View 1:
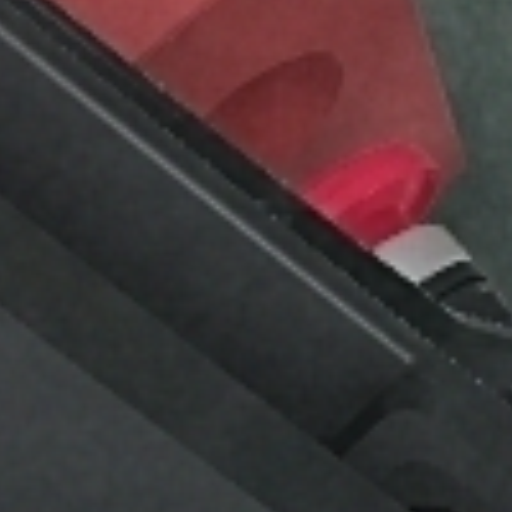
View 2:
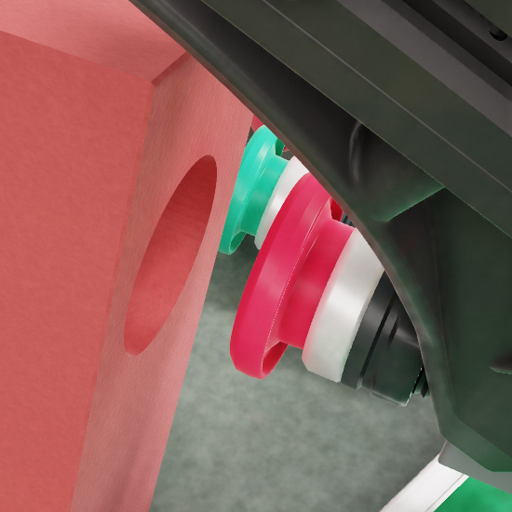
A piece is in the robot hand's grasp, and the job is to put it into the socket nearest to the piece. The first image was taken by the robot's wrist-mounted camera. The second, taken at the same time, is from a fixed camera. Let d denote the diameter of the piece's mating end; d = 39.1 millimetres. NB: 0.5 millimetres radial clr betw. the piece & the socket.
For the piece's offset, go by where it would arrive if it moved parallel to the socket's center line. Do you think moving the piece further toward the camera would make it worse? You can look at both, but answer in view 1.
Yes
